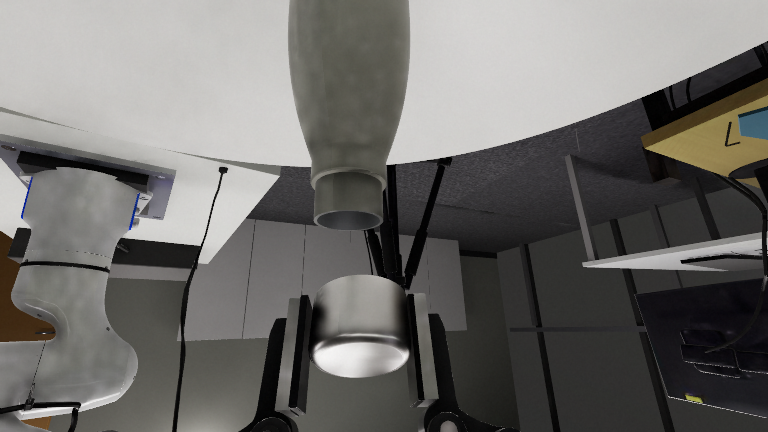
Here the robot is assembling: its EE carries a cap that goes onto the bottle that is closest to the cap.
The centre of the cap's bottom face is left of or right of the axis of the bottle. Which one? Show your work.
Leading end at (361, 299), bottle at (348, 221)
Gap along the axis ≈ 35.1 mm
Pushed straight on, it lands at (361, 221)
Its miss has a component of 12.2 px right
Scale that way ≈ 2.16 px/mm
Offset = 12.2 / 2.16 = 5.6 mm
Answer: right

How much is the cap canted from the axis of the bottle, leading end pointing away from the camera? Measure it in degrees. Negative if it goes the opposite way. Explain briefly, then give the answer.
If it were straight, the cap would be seen about 86° from end-on
It's seen about 58° from end-on
Its rear end leans 86 - 58 = 28° closer to the camera, so its leading end points farther from the camera
Answer: 28

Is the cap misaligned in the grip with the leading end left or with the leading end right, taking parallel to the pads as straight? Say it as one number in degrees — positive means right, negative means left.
0

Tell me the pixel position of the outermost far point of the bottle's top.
(349, 231)

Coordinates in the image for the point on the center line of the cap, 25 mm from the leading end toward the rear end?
(361, 358)

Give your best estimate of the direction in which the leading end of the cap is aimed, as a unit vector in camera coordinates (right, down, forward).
[-0.05, -0.69, 0.72]

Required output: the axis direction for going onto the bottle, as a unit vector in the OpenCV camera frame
[-0.02, -0.95, 0.32]

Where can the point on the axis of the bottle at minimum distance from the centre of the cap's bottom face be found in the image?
(347, 299)

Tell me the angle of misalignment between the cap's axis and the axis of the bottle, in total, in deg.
28 degrees
